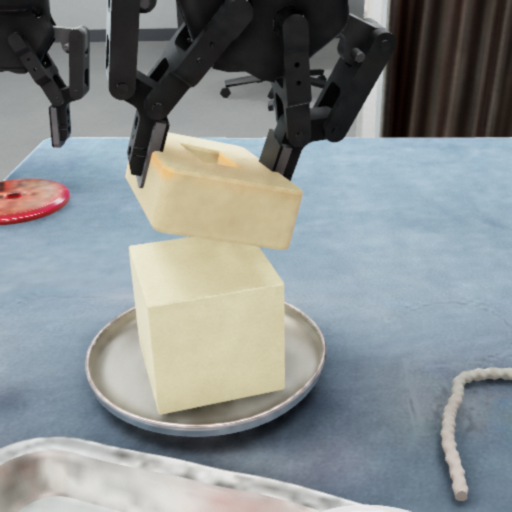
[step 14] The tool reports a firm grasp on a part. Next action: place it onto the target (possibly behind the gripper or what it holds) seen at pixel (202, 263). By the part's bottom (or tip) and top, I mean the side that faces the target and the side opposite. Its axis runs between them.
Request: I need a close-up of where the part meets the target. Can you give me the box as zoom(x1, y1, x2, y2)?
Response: zoom(70, 90, 380, 400)
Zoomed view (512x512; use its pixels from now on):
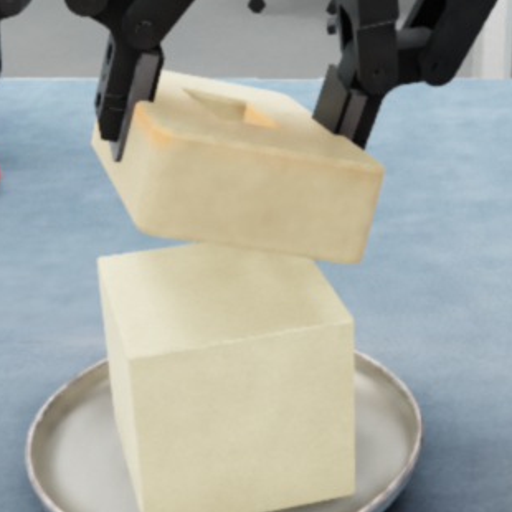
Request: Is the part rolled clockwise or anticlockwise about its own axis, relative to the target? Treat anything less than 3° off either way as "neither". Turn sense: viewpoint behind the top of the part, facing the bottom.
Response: neither
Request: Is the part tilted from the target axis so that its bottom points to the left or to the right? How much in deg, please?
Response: left, 15°
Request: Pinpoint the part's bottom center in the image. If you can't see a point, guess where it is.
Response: (214,200)
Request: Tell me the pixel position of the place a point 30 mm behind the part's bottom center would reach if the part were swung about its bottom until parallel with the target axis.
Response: (209,111)
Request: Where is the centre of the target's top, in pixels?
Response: (218,285)
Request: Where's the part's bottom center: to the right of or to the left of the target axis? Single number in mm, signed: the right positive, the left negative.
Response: 0.5
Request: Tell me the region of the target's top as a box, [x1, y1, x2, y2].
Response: [94, 227, 356, 356]
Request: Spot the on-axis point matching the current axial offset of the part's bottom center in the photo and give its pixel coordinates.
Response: (213,210)
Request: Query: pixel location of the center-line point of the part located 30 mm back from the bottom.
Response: (234,109)
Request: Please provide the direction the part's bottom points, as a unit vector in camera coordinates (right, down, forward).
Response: [-0.23, 0.93, 0.28]
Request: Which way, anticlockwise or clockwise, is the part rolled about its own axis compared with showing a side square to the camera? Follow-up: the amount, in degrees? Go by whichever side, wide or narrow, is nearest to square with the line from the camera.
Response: anticlockwise, 16°
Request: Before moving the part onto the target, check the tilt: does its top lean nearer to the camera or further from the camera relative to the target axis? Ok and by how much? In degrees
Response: further, 9°
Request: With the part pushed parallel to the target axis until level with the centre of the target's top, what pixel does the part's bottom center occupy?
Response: (219,274)
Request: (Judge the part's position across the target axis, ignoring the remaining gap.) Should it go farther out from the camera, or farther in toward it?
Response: Farther in toward the camera, 7.9 mm.
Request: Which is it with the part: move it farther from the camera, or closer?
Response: Move it closer to the camera, 7.9 mm.
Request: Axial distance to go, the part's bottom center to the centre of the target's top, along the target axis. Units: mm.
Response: 26.7 mm
